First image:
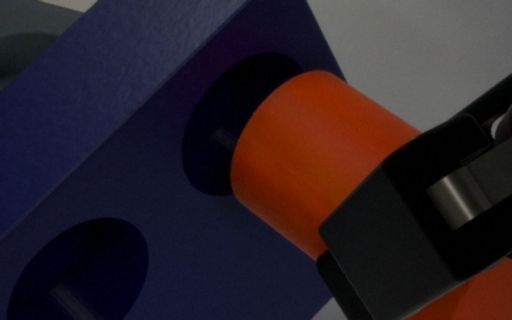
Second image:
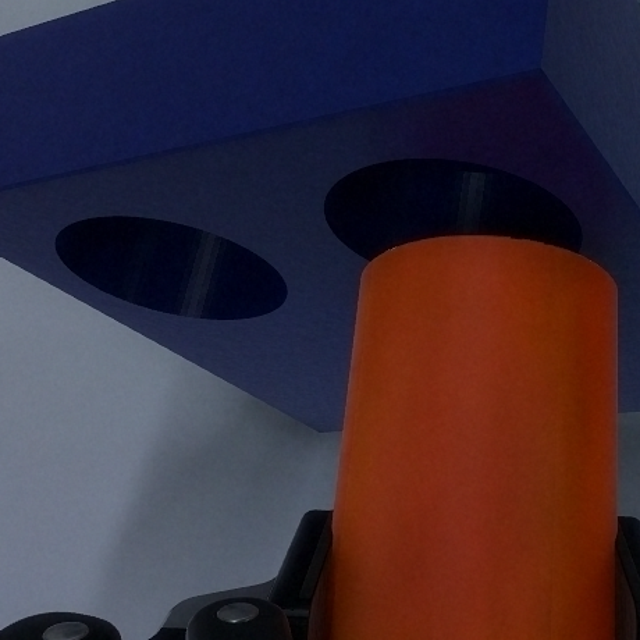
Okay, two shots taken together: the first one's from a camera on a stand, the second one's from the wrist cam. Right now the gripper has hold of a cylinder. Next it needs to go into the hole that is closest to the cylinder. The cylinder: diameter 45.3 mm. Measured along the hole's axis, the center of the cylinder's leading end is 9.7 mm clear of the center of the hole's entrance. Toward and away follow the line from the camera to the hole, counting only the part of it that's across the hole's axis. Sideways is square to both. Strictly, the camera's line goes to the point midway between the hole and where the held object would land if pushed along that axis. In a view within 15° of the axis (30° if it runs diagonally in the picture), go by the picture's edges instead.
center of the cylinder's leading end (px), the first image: (289, 140)
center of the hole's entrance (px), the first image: (247, 125)
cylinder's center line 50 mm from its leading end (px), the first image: (417, 232)
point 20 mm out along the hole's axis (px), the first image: (292, 159)
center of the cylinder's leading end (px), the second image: (489, 289)
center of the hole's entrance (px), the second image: (453, 229)
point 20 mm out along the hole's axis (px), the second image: (438, 331)
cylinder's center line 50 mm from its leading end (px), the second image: (472, 583)
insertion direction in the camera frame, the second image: [0.09, -0.87, 0.48]
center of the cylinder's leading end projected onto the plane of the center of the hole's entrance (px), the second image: (495, 241)
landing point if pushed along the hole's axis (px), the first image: (267, 124)
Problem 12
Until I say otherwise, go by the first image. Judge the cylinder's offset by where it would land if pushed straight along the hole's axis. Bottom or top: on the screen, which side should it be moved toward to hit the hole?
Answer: bottom
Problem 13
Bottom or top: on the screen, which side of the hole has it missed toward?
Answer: top
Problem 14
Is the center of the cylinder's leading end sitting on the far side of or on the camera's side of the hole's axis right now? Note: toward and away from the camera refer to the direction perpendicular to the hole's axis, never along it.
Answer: far side
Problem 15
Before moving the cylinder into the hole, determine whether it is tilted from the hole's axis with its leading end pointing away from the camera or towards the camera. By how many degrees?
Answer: towards, 4 degrees
